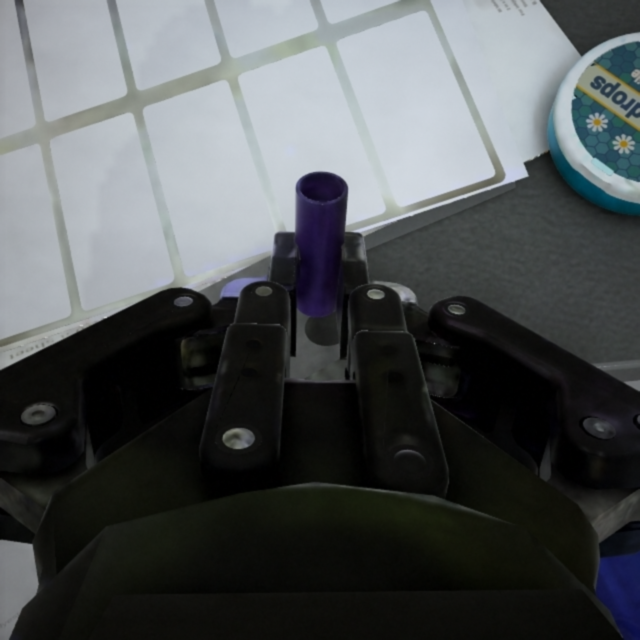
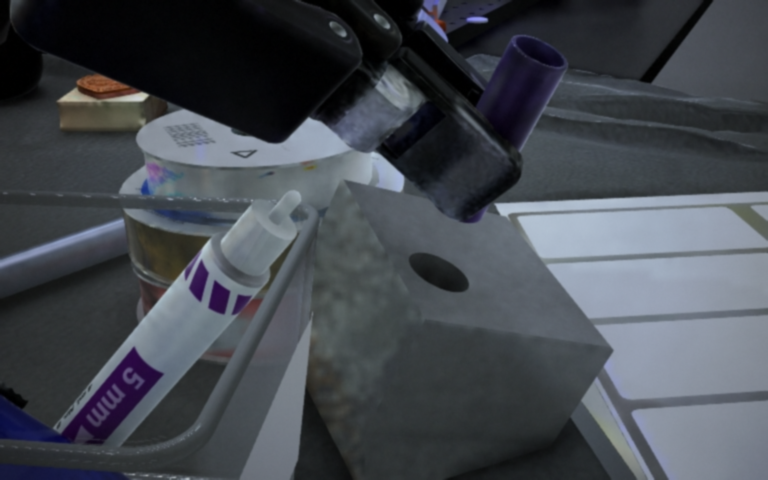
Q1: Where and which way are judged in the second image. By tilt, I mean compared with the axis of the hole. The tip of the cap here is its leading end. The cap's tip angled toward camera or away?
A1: away
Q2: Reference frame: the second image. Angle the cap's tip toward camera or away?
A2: toward
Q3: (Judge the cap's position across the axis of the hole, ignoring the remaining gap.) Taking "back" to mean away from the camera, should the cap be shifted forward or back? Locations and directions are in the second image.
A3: forward
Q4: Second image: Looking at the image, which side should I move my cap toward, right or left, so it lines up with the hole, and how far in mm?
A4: Right, 4.0 mm
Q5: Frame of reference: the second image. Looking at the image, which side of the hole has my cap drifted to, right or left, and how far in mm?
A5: Left, 4.0 mm
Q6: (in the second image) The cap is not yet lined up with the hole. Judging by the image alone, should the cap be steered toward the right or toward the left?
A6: Toward the right
